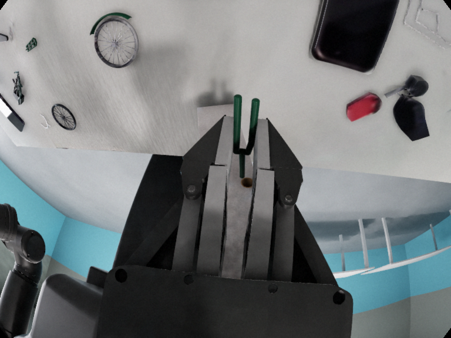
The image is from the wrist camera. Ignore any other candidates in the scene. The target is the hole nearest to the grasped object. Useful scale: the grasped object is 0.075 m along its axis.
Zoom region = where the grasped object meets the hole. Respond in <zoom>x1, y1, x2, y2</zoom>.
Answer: <zoom>180, 110, 280, 210</zoom>
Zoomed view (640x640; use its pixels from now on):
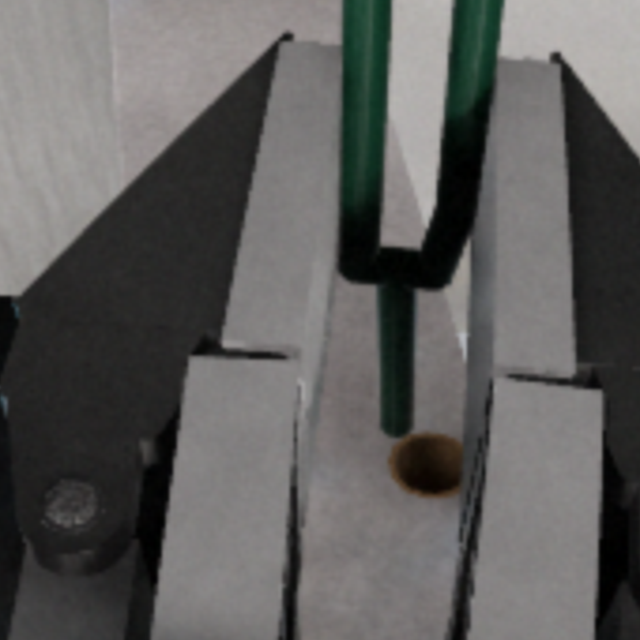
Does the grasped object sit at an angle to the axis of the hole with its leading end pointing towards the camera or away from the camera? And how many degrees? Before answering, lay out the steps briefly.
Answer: Leading end at [396, 427]
50 mm back along its center line: [416, 133]
If it were straight, that would be at [422, 134]
The difference has a component of 0.5 px away from the camera
At about 6.69 px/mm, that's 0.5 / 6.69 = 0.1 mm
Its tail end leans asin(0.1 / 50) = 0° that way
Answer: 0°
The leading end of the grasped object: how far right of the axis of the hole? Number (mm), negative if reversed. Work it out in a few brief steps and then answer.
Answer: Leading end at [396, 427], hole at [431, 464]
Gap along the axis ≈ 4.2 mm
Pushed straight in, it lands at [394, 445]
Its miss has a component of 38.7 px left
Scale that way ≈ 7.64 px/mm
Offset = 38.7 / 7.64 = 5.1 mm
Answer: -5.1
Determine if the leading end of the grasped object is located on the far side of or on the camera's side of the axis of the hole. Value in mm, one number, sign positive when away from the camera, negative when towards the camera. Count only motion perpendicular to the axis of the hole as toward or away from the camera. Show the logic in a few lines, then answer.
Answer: Leading end at [396, 427], hole at [431, 464]
Gap along the axis ≈ 4.2 mm
Pushed straight in, it lands at [394, 445]
Its miss has a component of 15.2 px away from the camera
Scale that way ≈ 6.33 px/mm
Offset = 15.2 / 6.33 = 2.4 mm
Answer: 2.4
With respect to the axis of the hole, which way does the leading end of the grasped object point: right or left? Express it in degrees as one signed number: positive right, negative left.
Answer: 1
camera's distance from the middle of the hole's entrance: 15.9 cm
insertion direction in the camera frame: [0.02, 0.60, 0.80]
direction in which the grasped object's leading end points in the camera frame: [0.03, 0.61, 0.80]
